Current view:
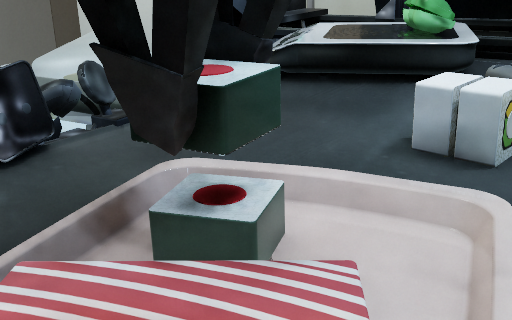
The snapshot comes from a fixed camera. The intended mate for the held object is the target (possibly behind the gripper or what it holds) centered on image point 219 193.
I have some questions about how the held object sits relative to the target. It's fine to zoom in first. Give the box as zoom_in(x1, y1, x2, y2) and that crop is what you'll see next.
zoom_in(80, 40, 330, 290)
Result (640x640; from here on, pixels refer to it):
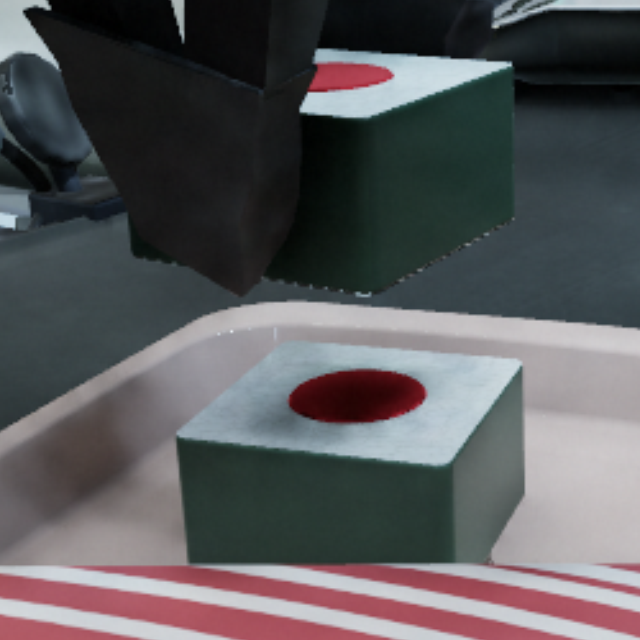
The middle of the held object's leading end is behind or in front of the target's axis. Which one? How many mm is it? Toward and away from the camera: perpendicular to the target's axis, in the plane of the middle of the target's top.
behind, 1 mm
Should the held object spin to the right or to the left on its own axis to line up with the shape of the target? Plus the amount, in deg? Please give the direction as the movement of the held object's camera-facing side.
right, 12°
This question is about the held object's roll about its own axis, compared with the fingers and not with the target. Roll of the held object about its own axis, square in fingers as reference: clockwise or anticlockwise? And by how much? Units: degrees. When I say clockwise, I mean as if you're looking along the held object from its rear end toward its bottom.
clockwise, 7°
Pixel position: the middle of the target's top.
[357, 393]
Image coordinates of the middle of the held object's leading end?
[328, 239]
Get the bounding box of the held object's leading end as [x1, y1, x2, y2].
[125, 190, 520, 301]
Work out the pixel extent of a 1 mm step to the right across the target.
7.5
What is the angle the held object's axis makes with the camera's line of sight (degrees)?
73°
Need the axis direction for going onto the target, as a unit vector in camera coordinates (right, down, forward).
[0.03, 0.95, 0.32]
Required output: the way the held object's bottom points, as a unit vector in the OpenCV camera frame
[0.03, 0.94, 0.33]
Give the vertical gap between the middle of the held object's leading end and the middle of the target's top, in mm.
21 mm
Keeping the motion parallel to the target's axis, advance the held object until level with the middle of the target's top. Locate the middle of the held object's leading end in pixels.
[337, 391]
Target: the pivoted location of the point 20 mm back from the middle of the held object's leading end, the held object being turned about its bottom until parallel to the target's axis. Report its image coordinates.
[319, 86]
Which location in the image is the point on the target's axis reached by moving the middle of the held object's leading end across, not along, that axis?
[349, 240]
